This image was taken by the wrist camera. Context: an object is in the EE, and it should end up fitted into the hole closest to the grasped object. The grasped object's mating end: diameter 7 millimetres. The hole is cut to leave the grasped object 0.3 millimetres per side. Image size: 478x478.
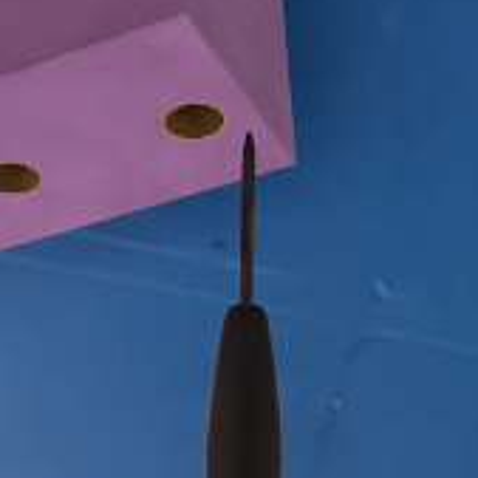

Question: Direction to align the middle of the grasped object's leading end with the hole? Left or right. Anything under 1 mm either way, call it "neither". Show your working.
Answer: Leading end at (249, 132), hole at (194, 121)
Gap along the axis ≈ 3.8 mm
Pushed straight in, it lands at (247, 107)
Its miss has a component of 54.1 px right
Scale that way ≈ 7.77 px/mm
Offset = 54.1 / 7.77 = 7.0 mm
Final answer: left
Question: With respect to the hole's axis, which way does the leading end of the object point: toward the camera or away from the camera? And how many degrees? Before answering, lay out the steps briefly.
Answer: If it were straight, the object would be seen about 56° from end-on
It's seen about 56° from end-on
Its back end leans 56 - 56 = 0°
Final answer: 0°
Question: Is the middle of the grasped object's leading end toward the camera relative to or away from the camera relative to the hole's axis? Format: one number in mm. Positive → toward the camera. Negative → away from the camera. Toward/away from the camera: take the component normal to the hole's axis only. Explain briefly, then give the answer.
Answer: Leading end at (249, 132), hole at (194, 121)
Gap along the axis ≈ 3.8 mm
Pushed straight in, it lands at (247, 107)
Its miss has a component of 10.5 px toward the camera
Scale that way ≈ 4.58 px/mm
Offset = 10.5 / 4.58 = 2.3 mm
Final answer: 2.3
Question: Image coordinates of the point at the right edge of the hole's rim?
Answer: (223, 119)
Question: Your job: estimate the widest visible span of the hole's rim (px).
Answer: 58 px
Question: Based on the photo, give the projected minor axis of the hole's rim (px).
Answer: 34 px
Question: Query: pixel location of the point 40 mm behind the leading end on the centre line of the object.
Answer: (244, 425)
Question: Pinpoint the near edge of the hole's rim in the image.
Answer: (192, 104)
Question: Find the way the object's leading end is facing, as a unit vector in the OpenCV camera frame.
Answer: [0.02, -0.94, 0.33]
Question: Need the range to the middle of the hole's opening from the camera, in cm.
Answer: 18.1 cm
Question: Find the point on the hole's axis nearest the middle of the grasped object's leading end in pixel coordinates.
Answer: (195, 146)
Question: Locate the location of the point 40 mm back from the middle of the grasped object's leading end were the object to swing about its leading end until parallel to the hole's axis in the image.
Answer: (271, 424)
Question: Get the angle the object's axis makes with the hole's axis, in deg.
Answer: 5°
